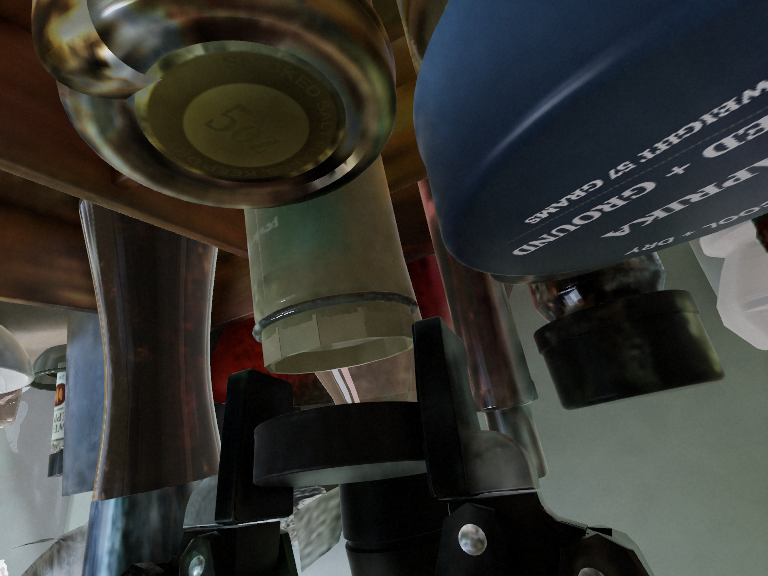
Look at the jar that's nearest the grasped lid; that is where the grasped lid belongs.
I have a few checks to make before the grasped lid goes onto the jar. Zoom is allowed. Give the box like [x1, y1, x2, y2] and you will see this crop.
[90, 170, 460, 540]
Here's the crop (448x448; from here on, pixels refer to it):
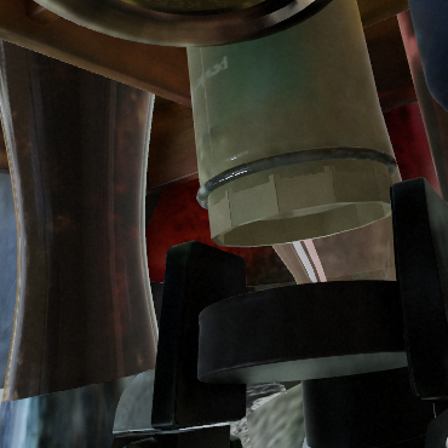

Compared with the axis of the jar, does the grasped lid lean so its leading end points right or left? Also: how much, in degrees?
right, 6 deg

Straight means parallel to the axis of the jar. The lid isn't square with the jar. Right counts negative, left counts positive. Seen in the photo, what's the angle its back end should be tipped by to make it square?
-6°

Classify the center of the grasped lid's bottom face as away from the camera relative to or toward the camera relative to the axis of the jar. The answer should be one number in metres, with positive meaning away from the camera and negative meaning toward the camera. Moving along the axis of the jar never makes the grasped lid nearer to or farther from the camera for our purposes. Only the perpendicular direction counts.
-0.006

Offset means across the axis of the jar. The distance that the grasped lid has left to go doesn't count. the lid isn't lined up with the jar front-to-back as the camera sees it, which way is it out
forward, toward the camera

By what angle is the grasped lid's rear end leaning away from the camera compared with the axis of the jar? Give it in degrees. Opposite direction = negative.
-9

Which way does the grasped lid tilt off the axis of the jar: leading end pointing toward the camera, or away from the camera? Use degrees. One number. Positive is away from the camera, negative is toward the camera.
9

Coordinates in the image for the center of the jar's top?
x=306, y=226

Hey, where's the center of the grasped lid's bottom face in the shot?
x=320, y=309

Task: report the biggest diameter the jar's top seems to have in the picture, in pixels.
185 px

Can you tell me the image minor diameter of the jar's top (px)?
32 px

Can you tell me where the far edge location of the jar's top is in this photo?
x=308, y=240

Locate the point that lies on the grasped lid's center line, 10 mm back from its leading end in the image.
x=323, y=359

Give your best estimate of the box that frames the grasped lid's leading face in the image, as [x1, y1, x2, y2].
[199, 279, 435, 329]

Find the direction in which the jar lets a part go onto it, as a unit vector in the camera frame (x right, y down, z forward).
[-0.19, -0.93, 0.31]

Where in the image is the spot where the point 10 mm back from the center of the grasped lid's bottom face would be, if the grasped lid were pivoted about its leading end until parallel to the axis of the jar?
x=328, y=358

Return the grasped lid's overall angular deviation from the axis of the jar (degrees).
11 deg
